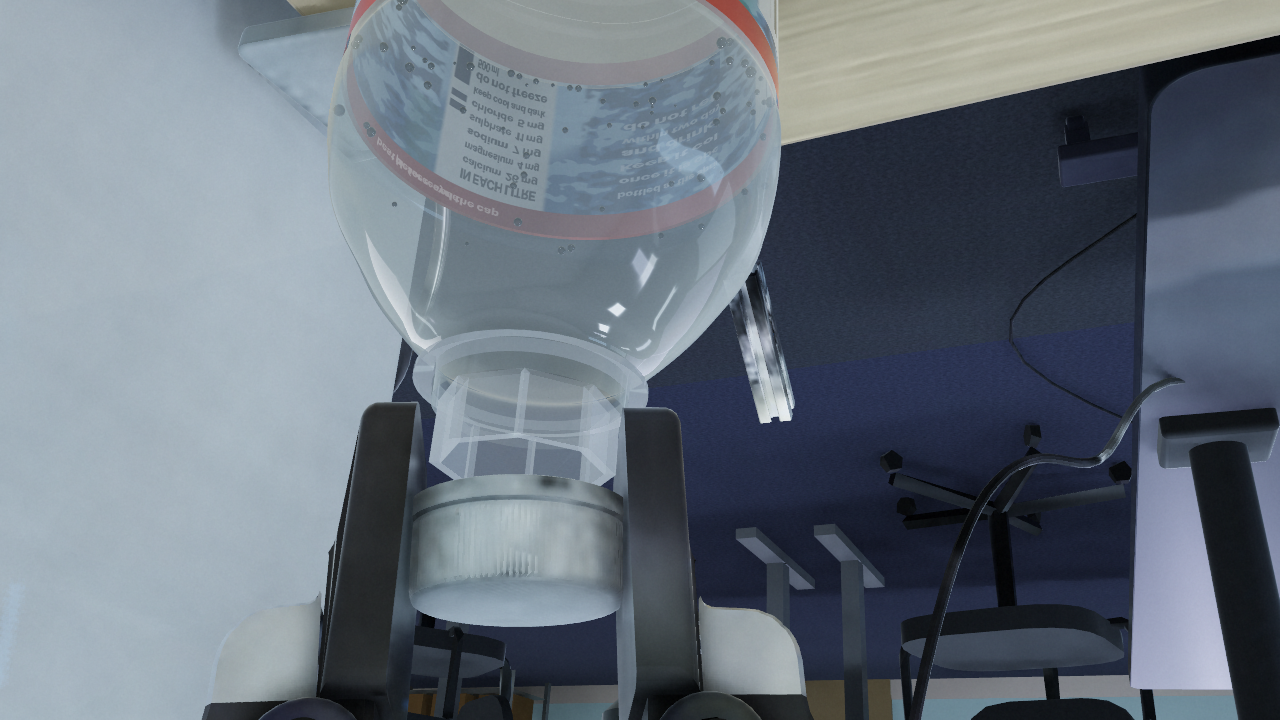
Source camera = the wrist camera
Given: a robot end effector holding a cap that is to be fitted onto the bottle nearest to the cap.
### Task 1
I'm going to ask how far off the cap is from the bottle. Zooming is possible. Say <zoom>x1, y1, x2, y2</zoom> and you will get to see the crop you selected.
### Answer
<zoom>340, 340, 670, 670</zoom>
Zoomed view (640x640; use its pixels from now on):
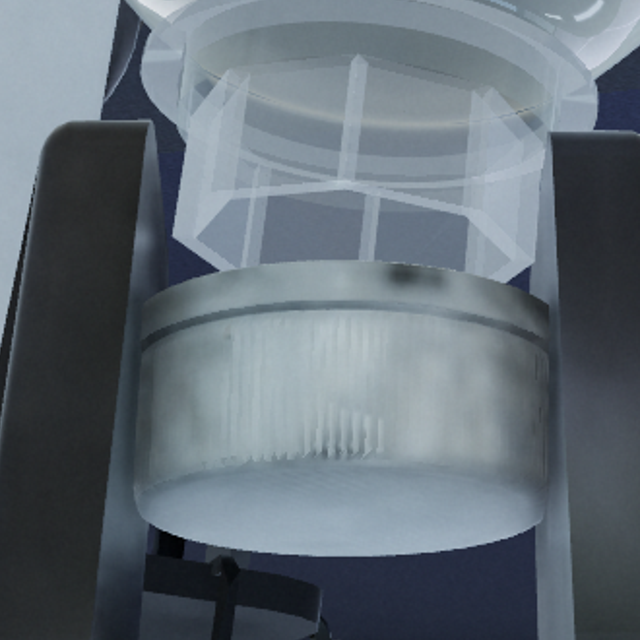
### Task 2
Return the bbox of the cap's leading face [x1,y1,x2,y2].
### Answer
[131, 258, 565, 392]
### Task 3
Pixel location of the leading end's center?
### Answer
(350, 331)
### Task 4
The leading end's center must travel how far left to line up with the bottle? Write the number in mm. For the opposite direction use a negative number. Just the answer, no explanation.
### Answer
0
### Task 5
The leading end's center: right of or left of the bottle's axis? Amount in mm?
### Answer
0 mm
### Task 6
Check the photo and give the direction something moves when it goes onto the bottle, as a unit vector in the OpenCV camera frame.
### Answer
[0.06, -0.89, 0.45]
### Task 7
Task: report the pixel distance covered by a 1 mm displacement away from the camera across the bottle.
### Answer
5.3
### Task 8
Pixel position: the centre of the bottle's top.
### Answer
(353, 249)
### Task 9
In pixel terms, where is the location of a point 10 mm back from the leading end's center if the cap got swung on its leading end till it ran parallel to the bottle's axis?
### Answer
(334, 480)
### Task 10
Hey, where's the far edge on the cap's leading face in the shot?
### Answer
(343, 391)
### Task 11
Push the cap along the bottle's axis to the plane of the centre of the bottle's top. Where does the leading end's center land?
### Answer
(356, 277)
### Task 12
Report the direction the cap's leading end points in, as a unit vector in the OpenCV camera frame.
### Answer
[-0.02, -0.90, 0.44]
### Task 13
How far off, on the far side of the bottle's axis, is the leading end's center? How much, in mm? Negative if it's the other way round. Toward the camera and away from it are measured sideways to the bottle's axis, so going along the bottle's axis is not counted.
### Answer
5
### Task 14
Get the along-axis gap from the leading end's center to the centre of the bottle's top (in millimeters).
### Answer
4 mm
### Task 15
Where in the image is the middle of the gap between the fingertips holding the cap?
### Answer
(353, 199)
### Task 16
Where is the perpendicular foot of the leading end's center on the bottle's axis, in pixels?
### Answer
(347, 304)
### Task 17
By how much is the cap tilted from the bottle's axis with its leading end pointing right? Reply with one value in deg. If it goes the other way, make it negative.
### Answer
-4
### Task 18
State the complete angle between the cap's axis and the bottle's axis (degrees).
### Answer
4 degrees
